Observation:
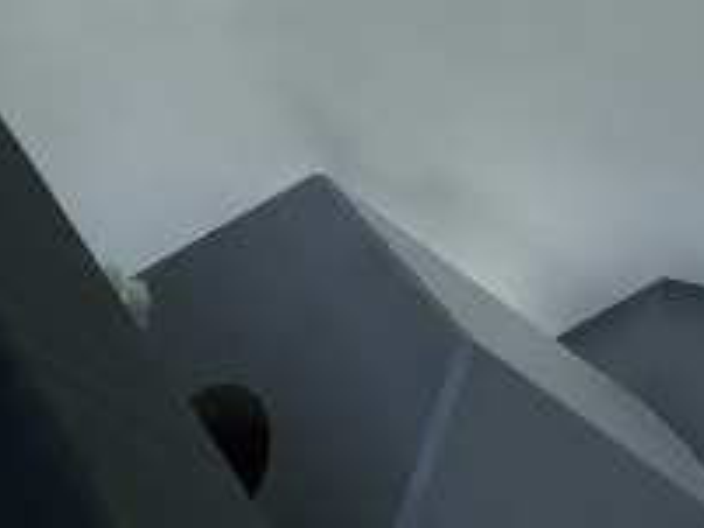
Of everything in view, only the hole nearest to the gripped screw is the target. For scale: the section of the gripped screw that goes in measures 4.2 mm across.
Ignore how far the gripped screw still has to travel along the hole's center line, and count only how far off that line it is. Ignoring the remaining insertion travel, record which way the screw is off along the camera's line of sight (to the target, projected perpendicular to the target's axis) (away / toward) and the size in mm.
Toward, 3.5 mm
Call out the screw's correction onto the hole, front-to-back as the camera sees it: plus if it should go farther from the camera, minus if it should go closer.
+3.5 mm
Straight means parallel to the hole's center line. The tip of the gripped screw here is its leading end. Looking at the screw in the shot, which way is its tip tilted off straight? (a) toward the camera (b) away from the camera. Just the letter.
a
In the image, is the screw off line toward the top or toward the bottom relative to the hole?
Toward the top
